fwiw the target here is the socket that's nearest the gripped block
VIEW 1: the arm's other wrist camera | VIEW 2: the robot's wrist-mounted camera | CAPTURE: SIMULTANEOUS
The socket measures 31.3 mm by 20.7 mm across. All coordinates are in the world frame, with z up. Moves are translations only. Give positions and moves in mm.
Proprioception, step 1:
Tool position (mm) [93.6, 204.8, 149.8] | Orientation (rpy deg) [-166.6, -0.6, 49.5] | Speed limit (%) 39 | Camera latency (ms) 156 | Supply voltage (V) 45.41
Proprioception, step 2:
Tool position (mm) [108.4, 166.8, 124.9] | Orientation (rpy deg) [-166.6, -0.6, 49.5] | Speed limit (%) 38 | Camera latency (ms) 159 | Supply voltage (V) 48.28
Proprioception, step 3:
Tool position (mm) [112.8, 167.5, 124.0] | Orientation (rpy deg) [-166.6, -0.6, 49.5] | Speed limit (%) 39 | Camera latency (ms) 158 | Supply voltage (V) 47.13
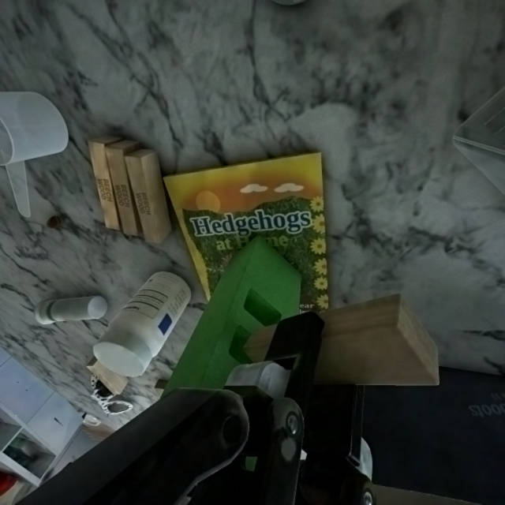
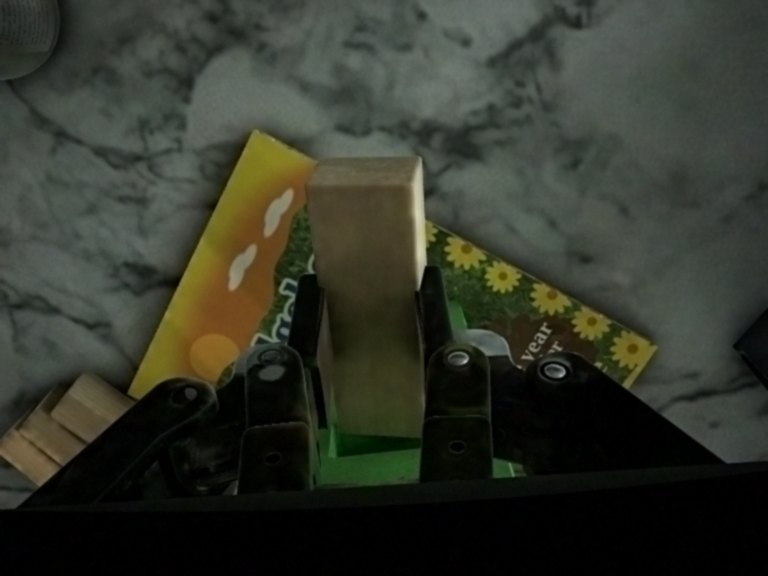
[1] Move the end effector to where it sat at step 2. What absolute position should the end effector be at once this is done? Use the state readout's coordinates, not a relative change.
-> [108.4, 166.8, 124.9]
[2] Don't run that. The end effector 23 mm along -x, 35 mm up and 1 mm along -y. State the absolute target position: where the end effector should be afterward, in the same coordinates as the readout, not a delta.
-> [89.8, 166.5, 159.0]
